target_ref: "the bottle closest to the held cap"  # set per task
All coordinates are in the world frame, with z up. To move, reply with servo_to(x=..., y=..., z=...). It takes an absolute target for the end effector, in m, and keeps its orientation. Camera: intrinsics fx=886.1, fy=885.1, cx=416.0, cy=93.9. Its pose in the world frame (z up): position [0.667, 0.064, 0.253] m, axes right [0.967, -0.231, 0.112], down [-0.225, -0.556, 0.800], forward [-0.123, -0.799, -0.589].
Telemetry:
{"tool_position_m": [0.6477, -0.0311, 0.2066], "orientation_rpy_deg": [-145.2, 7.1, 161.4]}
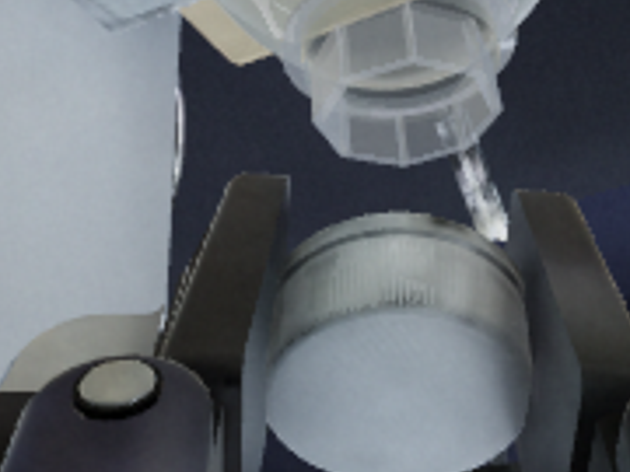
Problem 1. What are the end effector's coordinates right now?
[0.6477, -0.0311, 0.2066]

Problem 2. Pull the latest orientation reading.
[-145.2, 7.1, 161.4]

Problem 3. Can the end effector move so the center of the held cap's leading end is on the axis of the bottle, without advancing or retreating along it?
servo_to(x=0.6520, y=-0.0291, z=0.2066)
